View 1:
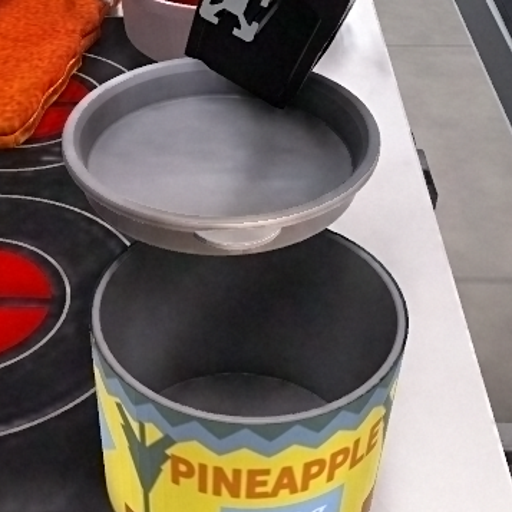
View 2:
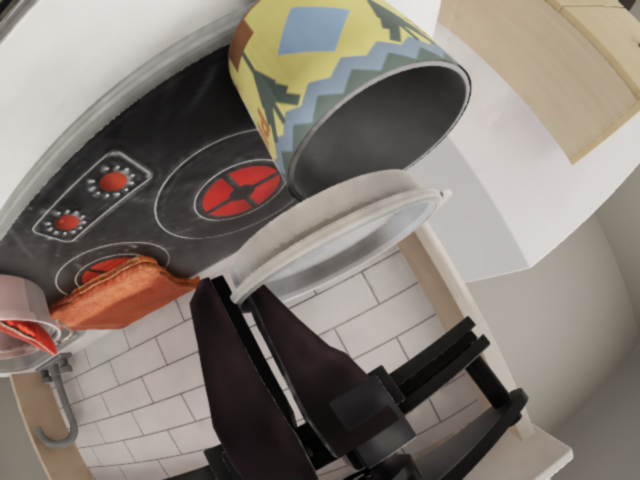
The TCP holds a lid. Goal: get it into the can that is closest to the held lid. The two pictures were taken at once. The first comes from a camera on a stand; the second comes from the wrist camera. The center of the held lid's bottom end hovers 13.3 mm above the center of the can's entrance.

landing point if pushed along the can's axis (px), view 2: (304, 194)
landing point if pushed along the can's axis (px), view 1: (218, 222)
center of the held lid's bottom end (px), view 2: (325, 232)
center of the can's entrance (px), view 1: (247, 305)
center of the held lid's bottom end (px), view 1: (219, 170)
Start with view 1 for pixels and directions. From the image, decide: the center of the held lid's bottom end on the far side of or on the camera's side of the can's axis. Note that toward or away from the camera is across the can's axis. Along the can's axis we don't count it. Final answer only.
far side
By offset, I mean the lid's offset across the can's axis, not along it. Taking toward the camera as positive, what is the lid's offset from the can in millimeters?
-28 mm
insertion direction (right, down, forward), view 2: [-0.45, -0.86, 0.24]
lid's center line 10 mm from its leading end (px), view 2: (341, 263)
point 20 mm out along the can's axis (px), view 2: (424, 200)
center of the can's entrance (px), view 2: (386, 144)
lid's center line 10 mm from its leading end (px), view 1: (220, 128)
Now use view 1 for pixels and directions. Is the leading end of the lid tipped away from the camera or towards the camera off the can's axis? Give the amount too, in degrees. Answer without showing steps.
away, 0.3°
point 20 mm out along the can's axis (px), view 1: (251, 223)
